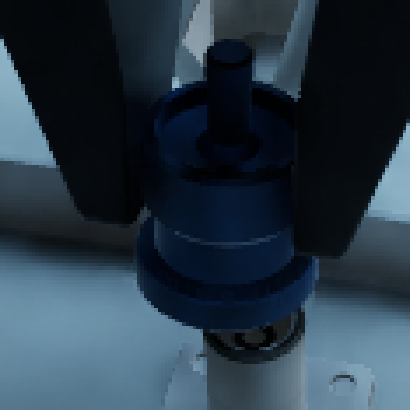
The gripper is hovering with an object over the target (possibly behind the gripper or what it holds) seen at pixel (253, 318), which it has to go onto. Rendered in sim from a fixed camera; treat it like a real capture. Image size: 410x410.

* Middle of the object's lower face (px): (226, 273)
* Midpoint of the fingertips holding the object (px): (244, 211)
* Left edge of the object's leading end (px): (134, 275)
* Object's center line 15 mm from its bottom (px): (228, 128)
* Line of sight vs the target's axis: 40°
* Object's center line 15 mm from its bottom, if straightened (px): (219, 145)
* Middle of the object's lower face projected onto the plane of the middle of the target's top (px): (227, 288)
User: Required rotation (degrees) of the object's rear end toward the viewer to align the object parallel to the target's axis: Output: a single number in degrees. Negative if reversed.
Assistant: +7
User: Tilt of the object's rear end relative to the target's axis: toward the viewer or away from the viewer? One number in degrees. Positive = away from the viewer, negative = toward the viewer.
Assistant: +7
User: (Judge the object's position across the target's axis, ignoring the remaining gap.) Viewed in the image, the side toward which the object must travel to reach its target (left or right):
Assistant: Right
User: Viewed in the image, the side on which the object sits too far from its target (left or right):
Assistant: Left
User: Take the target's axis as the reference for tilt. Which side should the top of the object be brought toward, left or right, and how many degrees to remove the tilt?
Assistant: Left, 3°
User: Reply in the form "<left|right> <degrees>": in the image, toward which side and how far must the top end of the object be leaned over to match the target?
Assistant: left 3
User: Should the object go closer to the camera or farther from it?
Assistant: Closer
